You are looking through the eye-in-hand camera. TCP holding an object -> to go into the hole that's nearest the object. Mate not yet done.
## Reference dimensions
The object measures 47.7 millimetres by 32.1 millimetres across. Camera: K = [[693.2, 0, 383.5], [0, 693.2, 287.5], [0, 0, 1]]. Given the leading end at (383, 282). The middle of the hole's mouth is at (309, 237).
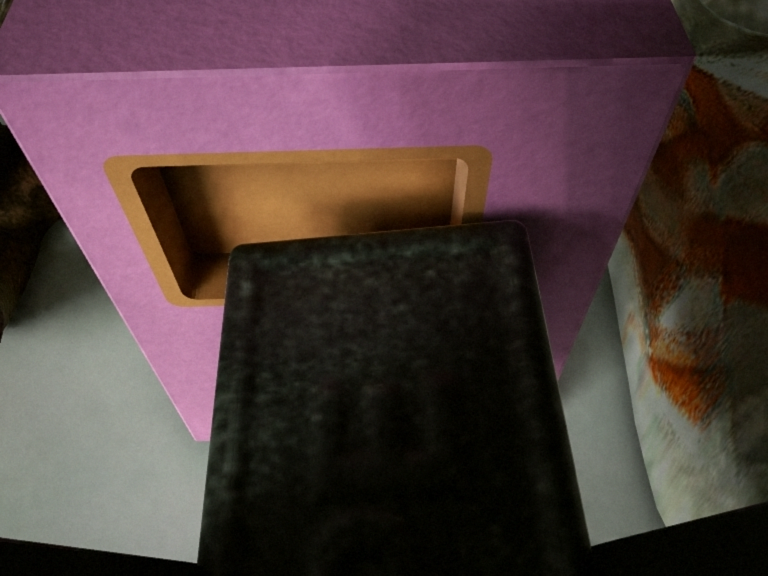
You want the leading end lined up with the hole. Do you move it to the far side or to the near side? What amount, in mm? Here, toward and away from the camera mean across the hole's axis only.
8.6 mm to the near side

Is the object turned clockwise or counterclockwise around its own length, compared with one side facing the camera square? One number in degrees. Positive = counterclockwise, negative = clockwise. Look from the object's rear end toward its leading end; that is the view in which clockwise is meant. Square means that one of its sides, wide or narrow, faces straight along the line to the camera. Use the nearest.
+3

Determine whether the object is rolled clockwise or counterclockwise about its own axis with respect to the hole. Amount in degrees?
5° counterclockwise

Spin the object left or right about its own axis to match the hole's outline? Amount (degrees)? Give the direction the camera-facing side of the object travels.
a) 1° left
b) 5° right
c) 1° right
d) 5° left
b

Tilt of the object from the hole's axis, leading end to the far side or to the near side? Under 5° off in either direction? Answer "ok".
ok
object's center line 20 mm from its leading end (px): (389, 384)
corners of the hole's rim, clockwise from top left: (126, 167), (469, 157), (452, 291), (184, 300)
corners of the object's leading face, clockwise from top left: (228, 239), (524, 213), (512, 318), (272, 337)
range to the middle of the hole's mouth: 11.8 cm
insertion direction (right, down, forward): [-0.03, -0.82, 0.57]
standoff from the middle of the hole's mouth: 3.3 mm
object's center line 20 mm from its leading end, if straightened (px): (387, 384)
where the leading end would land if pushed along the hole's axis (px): (383, 267)
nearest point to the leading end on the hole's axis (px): (309, 252)
